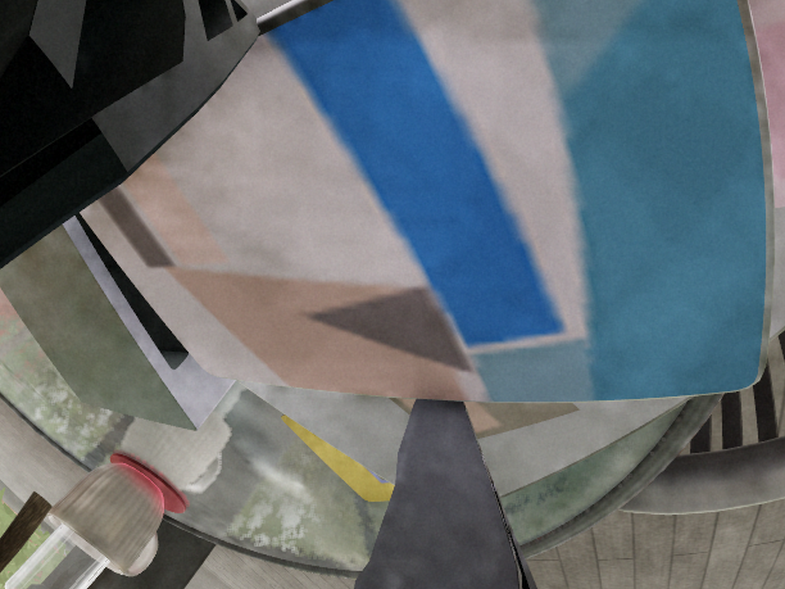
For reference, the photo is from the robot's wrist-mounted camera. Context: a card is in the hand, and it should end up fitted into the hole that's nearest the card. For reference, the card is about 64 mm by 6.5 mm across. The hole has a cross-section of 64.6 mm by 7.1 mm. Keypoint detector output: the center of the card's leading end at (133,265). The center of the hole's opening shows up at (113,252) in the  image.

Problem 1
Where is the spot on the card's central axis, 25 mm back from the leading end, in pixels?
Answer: (208,259)
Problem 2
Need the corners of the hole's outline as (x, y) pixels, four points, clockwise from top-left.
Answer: (27,130), (52,116), (190,352), (173,372)
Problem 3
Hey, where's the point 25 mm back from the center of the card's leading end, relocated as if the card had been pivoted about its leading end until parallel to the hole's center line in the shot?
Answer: (218,257)
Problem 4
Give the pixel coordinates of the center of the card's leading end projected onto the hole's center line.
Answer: (131,250)
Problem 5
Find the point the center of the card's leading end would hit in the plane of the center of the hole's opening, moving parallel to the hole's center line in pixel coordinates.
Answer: (114,266)
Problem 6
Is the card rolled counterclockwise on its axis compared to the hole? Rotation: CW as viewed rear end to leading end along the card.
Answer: Yes
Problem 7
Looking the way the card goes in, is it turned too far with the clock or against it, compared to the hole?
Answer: Against it
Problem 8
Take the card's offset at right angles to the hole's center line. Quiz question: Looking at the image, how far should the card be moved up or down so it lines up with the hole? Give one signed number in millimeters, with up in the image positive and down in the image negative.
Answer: +3.1 mm
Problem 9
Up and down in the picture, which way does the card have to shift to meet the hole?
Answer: Up
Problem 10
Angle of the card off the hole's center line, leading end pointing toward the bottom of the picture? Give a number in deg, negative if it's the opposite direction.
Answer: 0
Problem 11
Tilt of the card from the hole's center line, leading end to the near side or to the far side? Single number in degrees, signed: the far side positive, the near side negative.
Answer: 6
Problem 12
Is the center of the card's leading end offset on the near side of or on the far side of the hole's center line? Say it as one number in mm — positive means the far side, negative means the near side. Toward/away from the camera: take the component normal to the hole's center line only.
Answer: 0.0
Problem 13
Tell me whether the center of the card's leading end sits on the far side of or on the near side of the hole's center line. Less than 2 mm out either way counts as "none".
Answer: none
